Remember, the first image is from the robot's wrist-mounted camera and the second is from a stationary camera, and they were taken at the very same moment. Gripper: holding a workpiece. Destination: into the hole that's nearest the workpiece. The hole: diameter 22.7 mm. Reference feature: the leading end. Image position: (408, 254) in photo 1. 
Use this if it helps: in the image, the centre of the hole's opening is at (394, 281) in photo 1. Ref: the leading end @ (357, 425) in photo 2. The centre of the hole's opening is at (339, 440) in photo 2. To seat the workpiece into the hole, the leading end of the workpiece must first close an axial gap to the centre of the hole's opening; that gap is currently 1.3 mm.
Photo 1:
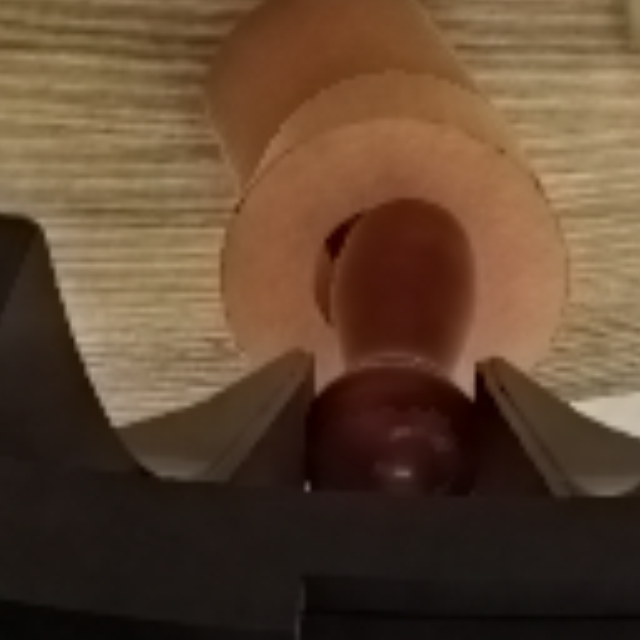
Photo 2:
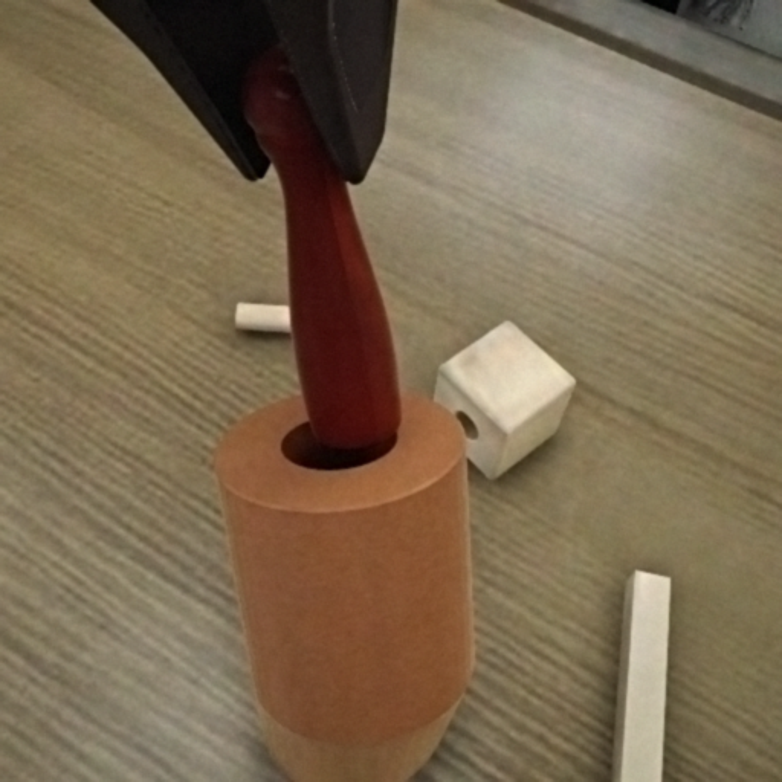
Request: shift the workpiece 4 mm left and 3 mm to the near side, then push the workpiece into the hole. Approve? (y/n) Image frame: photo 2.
No. Tilt the workpiece's rear end 4° right and 4° to the far side, pivoting on its leading end. Then make that move, and slide it straight in.
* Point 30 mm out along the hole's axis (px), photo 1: (393, 341)
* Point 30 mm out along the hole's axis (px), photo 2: (323, 293)
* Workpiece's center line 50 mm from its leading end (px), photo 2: (312, 177)
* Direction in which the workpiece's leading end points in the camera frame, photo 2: [0.13, 0.86, 0.49]
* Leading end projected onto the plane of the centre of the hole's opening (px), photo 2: (358, 431)
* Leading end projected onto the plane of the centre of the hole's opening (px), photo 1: (408, 252)
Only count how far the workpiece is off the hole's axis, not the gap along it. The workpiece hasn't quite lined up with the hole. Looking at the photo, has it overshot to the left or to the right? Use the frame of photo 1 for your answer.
It has overshot to the right.
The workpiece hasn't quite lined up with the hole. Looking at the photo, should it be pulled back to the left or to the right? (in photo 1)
It should be pulled back to the left.
